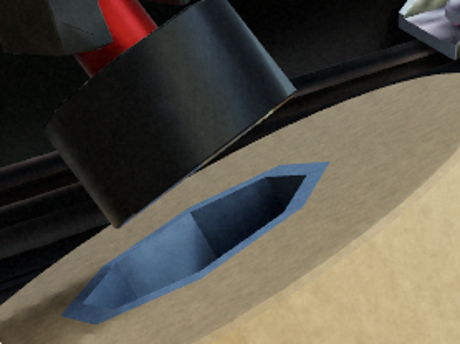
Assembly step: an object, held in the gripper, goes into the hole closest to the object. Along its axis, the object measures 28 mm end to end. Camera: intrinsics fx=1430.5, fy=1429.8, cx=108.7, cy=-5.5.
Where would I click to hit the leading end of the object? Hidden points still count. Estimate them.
(207, 161)

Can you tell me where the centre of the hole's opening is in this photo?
(194, 239)

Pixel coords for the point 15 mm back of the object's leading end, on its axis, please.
(127, 56)

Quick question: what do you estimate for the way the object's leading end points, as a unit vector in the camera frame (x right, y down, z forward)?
[0.60, 0.79, -0.14]

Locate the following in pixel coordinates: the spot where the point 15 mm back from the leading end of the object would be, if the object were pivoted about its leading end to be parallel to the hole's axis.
(140, 47)

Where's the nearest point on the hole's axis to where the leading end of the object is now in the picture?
(160, 180)

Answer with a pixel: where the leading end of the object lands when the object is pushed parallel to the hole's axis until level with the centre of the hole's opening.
(242, 222)

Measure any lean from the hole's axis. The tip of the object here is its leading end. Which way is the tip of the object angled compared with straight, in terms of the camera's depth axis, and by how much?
Toward the camera, 10°

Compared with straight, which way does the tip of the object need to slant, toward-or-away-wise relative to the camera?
Away from the camera

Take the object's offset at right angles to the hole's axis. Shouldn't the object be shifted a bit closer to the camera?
No

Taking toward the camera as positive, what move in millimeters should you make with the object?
-5.1 mm
